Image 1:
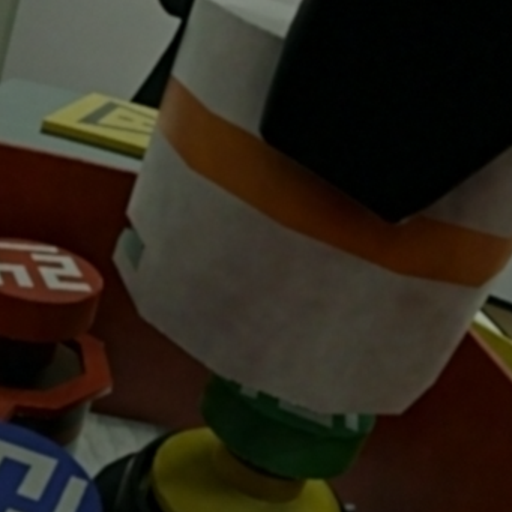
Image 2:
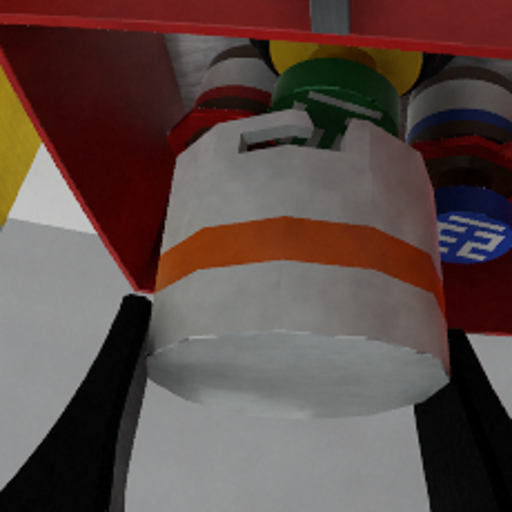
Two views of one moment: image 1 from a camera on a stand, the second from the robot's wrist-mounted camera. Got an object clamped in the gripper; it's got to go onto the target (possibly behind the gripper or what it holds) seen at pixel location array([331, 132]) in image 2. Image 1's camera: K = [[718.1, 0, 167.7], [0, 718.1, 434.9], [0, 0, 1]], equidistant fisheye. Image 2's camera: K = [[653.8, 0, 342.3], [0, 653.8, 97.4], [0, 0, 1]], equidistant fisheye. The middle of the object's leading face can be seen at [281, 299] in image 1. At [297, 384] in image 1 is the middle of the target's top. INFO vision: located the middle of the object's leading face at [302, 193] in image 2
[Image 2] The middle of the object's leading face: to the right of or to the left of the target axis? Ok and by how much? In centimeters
0.4 cm left
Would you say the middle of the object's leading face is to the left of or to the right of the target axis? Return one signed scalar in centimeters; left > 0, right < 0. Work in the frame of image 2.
0.4
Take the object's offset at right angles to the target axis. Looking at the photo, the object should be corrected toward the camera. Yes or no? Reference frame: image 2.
Yes
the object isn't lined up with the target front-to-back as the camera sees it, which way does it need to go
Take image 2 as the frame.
forward, toward the camera
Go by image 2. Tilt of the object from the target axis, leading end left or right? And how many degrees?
8° left
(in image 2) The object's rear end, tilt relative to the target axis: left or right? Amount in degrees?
8° right
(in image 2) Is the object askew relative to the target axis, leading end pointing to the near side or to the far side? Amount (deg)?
1° to the far side
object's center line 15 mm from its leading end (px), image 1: [312, 230]
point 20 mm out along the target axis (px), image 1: [337, 292]
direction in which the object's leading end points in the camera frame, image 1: [-0.29, 0.71, 0.65]
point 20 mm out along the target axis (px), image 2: [319, 200]
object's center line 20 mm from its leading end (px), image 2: [299, 266]
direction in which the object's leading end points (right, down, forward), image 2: [-0.01, -0.75, 0.66]
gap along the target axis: 1.4 cm
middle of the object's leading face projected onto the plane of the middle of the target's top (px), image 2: [311, 148]
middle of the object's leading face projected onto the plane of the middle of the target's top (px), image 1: [256, 362]
